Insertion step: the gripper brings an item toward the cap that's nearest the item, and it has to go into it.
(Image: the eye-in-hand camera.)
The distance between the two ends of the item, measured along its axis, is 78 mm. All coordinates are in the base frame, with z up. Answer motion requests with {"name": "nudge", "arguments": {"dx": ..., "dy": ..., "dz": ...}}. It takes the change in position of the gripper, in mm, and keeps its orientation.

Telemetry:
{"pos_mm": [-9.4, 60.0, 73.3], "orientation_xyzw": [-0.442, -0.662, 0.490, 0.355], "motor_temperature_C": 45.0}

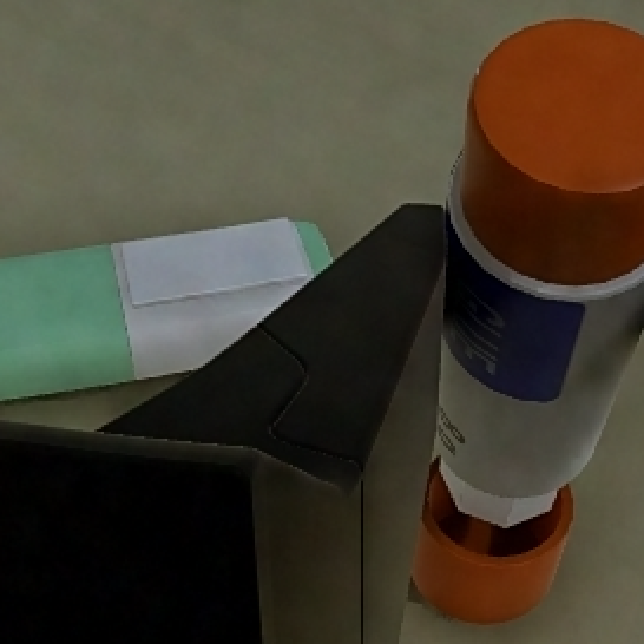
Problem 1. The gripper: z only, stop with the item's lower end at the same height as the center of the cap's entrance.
{"name": "nudge", "arguments": {"dx": 0.0, "dy": 0.0, "dz": -5.0}}
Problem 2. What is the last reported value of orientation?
[-0.442, -0.662, 0.490, 0.355]
